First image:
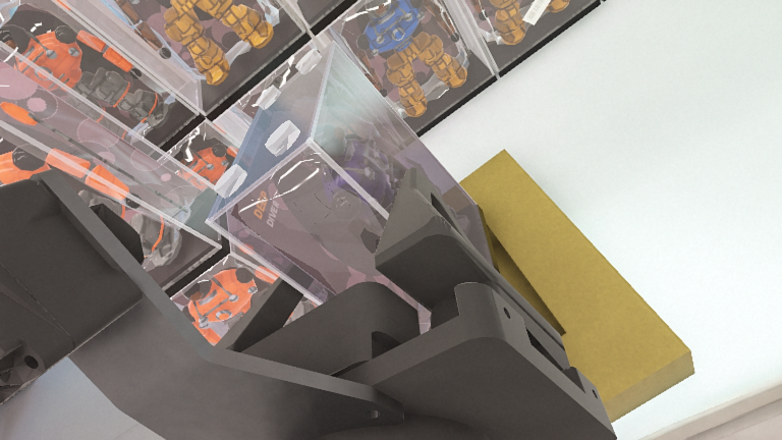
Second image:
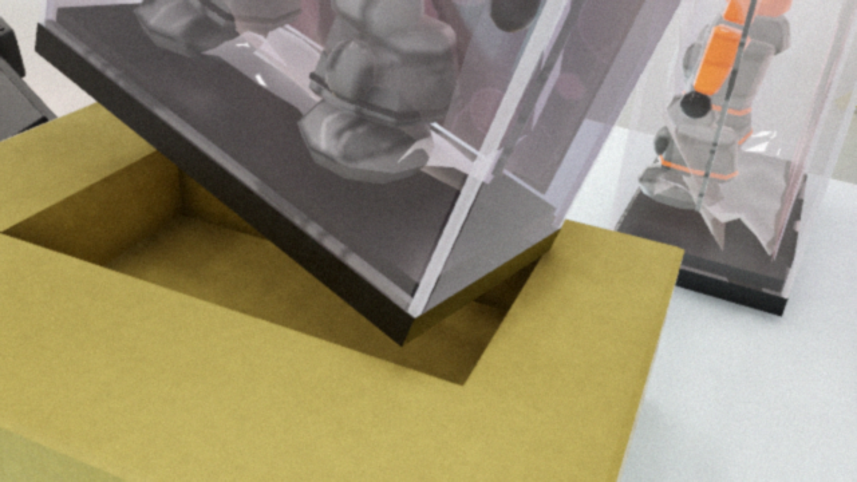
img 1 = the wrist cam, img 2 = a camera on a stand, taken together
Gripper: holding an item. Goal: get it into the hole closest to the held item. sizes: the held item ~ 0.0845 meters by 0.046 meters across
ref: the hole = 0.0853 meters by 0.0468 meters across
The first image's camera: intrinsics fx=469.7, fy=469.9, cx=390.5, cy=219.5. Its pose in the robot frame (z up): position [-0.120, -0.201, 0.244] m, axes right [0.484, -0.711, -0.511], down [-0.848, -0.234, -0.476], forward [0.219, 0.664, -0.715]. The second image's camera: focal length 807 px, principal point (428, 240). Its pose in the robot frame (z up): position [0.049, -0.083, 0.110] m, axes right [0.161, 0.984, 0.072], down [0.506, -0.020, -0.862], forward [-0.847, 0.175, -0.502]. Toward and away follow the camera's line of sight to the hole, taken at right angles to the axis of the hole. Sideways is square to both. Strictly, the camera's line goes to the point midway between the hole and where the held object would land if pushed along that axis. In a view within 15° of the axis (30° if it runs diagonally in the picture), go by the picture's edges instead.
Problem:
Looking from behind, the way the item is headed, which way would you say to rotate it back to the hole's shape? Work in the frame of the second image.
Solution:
Counterclockwise.
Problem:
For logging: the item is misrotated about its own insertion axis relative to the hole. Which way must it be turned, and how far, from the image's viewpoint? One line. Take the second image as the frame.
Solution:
counterclockwise 13 degrees
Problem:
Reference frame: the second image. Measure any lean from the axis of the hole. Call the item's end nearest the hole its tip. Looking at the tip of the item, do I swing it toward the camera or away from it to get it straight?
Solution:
Toward
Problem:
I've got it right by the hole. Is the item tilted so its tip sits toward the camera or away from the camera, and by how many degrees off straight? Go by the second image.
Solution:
Tip away from the camera, 6°
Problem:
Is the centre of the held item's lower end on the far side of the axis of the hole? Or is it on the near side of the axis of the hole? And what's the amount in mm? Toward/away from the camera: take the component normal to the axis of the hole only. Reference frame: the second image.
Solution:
5.4 mm to the far side
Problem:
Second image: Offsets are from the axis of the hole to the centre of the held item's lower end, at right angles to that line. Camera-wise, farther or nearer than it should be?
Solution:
Farther
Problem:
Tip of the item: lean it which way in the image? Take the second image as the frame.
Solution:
Right
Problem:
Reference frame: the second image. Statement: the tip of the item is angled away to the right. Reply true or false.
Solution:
false
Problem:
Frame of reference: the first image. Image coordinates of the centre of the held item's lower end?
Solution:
(456, 287)
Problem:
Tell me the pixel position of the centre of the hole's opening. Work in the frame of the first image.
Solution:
(476, 289)
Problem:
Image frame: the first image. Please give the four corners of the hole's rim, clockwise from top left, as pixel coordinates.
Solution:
(408, 256), (475, 208), (566, 332), (477, 390)
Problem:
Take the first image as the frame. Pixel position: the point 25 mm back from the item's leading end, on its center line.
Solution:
(425, 258)
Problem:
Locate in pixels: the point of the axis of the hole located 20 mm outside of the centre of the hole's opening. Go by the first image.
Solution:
(460, 273)
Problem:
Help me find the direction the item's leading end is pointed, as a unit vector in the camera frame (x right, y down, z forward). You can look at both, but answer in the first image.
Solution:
[0.63, 0.60, 0.49]
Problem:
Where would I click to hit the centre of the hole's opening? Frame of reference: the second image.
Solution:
(287, 236)
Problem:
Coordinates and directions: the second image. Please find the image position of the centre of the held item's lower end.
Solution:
(298, 153)
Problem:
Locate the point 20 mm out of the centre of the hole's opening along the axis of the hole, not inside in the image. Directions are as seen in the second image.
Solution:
(285, 132)
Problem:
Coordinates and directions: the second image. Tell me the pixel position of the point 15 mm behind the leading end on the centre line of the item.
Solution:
(322, 78)
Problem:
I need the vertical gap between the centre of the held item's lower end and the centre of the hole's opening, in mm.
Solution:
13.7
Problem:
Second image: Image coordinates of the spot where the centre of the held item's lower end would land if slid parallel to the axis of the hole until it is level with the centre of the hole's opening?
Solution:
(299, 221)
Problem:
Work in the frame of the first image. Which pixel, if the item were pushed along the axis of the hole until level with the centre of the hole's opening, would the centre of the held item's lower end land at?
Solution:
(467, 297)
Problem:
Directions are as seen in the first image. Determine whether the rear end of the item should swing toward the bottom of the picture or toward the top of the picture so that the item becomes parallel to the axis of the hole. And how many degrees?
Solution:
1 degree down
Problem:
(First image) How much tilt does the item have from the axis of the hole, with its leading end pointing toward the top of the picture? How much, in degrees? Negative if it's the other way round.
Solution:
-1
